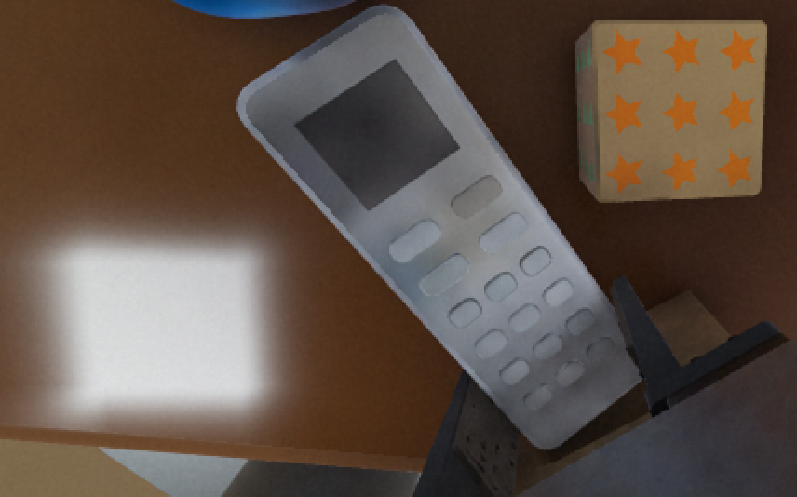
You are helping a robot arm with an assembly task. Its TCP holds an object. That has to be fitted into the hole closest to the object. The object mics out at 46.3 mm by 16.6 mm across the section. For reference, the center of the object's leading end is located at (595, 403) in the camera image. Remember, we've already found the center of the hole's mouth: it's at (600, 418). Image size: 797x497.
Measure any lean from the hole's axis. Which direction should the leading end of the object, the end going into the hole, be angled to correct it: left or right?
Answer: left

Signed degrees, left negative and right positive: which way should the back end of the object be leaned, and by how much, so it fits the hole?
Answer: +7°

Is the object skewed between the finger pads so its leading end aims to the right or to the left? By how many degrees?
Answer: 1 deg right

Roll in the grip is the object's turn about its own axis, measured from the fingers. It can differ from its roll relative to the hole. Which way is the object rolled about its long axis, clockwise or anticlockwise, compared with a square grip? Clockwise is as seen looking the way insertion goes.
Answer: anticlockwise

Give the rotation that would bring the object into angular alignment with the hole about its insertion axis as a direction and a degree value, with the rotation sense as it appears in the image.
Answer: clockwise 9 deg

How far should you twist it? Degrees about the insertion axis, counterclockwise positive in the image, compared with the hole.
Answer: -9

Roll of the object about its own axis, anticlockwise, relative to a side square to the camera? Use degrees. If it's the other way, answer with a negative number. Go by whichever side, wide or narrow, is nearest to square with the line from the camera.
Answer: -4

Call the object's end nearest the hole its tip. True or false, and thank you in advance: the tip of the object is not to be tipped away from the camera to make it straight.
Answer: True

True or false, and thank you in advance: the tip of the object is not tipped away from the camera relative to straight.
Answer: False

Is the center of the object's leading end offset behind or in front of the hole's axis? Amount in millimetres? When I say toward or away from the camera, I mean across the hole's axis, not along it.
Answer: 4.2 mm behind

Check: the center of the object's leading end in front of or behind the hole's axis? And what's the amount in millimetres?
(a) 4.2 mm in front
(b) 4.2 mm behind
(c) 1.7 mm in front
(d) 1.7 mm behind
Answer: b

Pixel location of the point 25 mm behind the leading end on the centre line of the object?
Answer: (556, 354)

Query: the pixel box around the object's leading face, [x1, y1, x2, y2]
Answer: [545, 361, 648, 449]

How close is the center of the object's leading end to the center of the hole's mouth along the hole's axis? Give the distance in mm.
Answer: 3.5 mm

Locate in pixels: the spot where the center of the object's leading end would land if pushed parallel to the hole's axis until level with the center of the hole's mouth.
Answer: (599, 411)

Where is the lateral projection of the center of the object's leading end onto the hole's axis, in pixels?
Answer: (596, 410)
